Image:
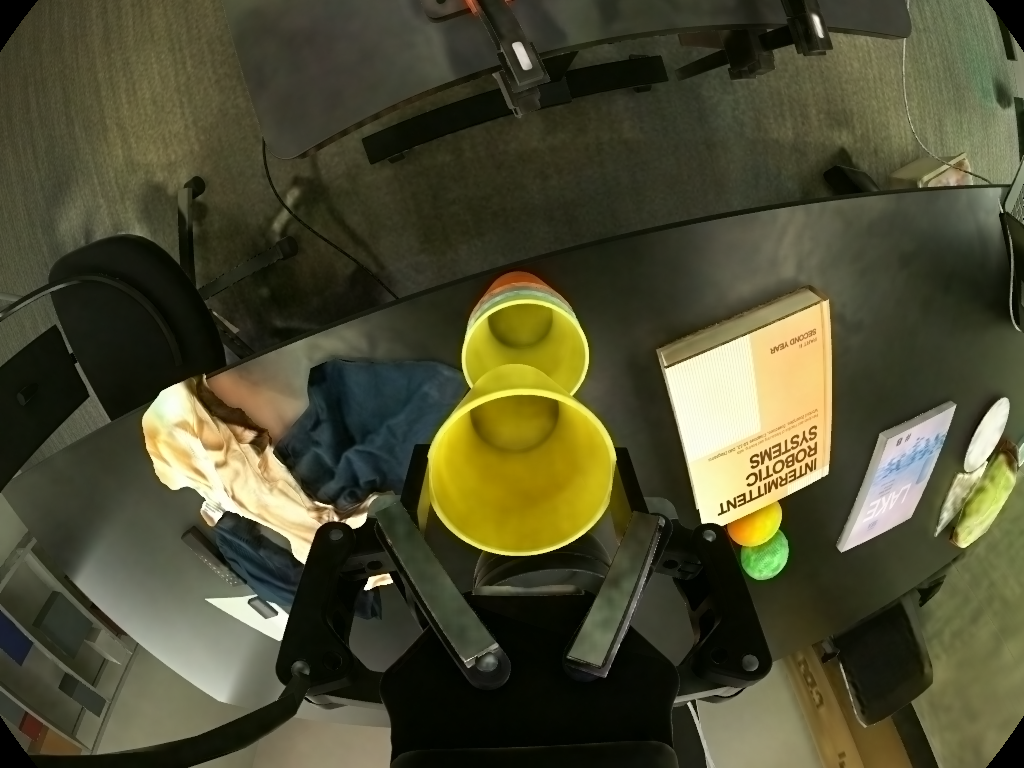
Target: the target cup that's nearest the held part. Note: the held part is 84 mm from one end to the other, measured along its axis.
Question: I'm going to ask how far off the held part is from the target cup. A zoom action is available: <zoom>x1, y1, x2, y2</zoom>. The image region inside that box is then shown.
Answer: <zoom>370, 250, 700, 580</zoom>
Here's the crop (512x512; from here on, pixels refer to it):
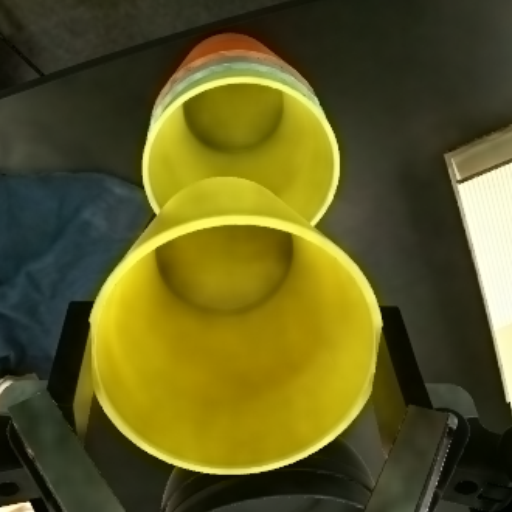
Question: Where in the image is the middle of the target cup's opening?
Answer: (241, 172)
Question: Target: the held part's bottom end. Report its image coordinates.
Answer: (223, 247)
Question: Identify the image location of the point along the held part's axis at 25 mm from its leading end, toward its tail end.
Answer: (226, 272)
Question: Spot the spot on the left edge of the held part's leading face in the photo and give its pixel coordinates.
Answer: (151, 253)
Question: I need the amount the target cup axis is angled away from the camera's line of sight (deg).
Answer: 26
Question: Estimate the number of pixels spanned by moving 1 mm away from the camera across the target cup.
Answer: 2.3
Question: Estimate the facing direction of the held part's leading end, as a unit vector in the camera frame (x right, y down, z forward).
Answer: [-0.03, -0.29, 0.96]
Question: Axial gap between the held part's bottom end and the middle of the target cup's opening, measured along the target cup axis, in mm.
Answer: 22.9 mm
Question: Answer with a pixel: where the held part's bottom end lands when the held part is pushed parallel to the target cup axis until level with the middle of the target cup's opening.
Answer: (222, 217)
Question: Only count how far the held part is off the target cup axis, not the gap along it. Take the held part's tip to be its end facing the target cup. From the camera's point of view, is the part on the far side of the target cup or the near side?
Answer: The far side
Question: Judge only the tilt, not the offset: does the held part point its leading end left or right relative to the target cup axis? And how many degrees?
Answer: 1 degree left
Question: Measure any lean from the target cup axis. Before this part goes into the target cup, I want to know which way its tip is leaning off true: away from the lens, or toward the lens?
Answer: Away from the lens
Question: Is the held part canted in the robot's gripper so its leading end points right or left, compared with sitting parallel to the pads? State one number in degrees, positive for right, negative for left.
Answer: 0
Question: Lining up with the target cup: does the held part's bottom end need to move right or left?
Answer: Right
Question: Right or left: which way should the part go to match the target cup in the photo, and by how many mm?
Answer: Right, 9.2 mm
